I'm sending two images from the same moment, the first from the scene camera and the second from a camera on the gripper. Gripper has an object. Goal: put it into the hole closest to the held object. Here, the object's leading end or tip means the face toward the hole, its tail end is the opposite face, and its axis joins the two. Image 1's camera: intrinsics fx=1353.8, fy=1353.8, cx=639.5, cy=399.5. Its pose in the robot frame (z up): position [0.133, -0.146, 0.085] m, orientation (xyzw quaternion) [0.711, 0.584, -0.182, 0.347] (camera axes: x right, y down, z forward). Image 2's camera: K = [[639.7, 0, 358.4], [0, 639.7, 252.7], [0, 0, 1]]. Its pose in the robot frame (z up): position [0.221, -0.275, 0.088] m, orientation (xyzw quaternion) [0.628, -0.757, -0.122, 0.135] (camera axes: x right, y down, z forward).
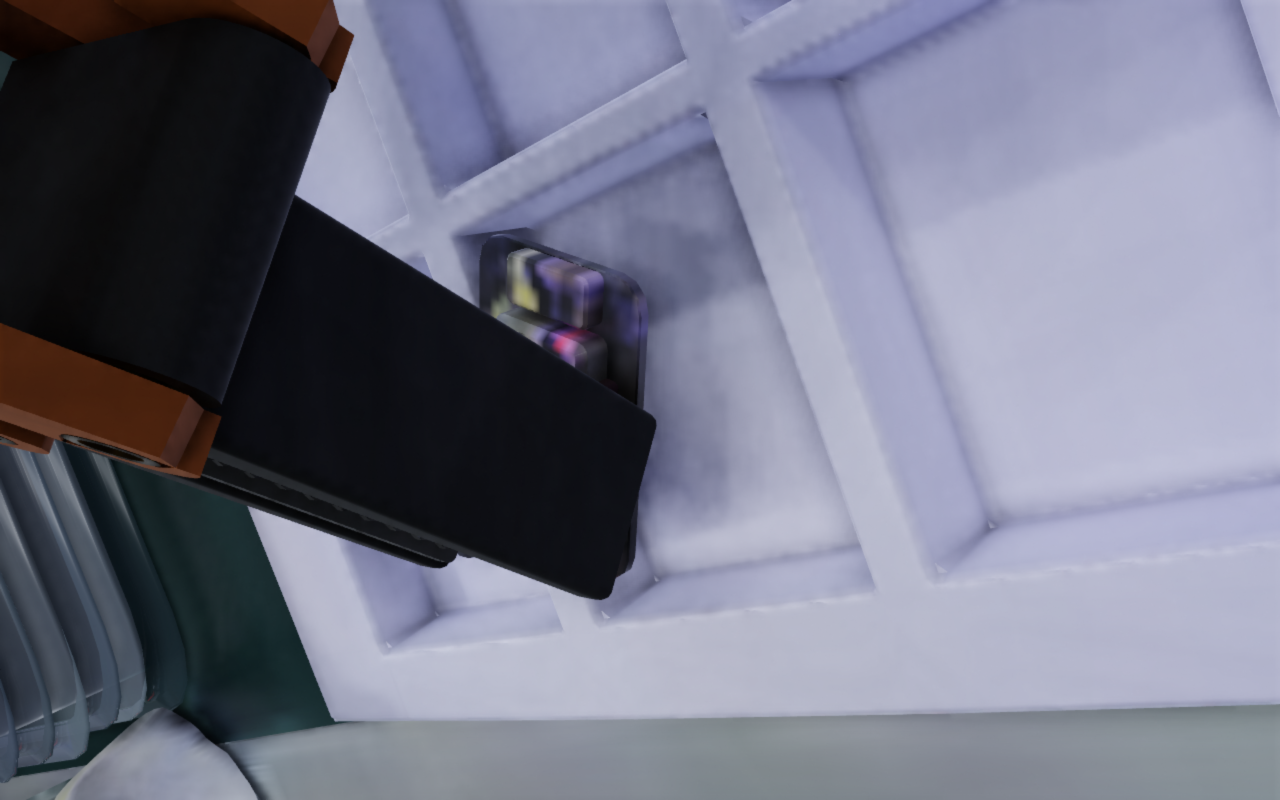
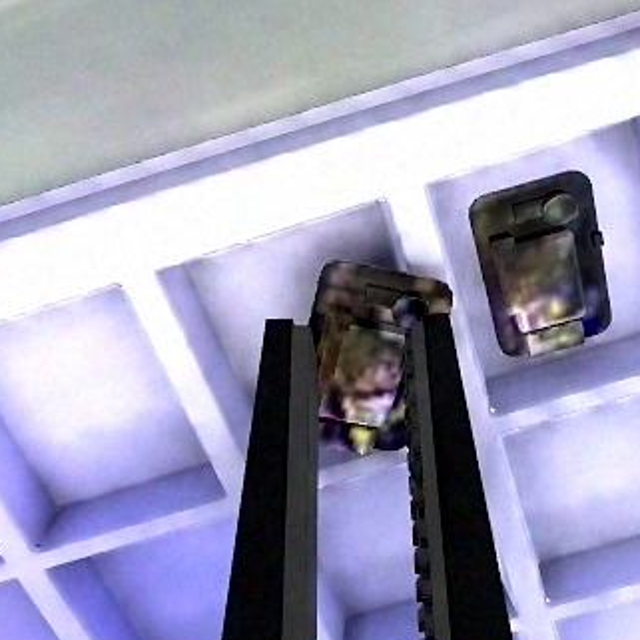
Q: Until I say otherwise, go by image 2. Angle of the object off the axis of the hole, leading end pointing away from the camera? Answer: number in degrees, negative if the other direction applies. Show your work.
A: Leading end at (367, 358)
10 mm back along its center line: (369, 385)
If it were straight, that would be at (370, 386)
The difference has a component of 0.6 px toward the camera
At about 4.64 px/mm, that's 0.6 / 4.64 = 0.1 mm
Its tail end leans asin(0.1 / 10) = 1° that way, so its leading end points away from the camera
=> 1
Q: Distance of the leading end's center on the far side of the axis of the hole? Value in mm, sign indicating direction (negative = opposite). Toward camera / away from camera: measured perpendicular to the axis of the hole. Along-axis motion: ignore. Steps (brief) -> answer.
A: Image 2: leading end at (367, 358), hole at (316, 354)
Image 1: leading end at (560, 406), hole at (642, 396)
Let g be the gap along the axis, d the offset away from image 2's camera, and s the offset to the right in image 2
s ≈ 10.2 mm
In image 2 it looks 0.7 mm out along the axis: 0.5 g + 0.87 d - 0.07 s = 0.7
In image 1 it looks 9.8 mm out along the axis: 0.72 g - 0.23 d + 0.65 s = 9.8
Solving: g = 4.2 mm, d = -0.8 mm
=> -0.8
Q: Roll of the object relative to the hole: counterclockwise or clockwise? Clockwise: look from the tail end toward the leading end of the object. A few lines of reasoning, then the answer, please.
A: Across its leading end, its midline runs from (302, 346) to (430, 371)
Matched to the hole, that would run from (305, 377) to (430, 339)
So it's rolled about 31° clockwise
=> clockwise
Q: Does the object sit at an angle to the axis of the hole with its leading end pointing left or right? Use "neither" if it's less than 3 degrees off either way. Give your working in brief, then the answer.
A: Leading end at (367, 358)
10 mm back along its center line: (369, 385)
If it were straight, that would be at (370, 386)
The difference has a component of 0.8 px left
At about 5.38 px/mm, that's 0.8 / 5.38 = 0.1 mm
Its tail end leans asin(0.1 / 10) = 1° that way, so its leading end points right
=> neither
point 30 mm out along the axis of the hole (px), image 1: (451, 476)
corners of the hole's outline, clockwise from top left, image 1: (449, 234), (701, 104), (876, 591), (595, 627)
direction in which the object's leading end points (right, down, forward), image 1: [0.65, -0.29, 0.70]
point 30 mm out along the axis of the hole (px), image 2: (314, 447)
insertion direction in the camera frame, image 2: [-0.05, -0.35, 0.93]
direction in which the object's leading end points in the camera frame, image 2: [-0.04, -0.34, 0.94]
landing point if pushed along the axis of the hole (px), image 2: (365, 348)
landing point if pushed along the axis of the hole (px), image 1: (583, 397)
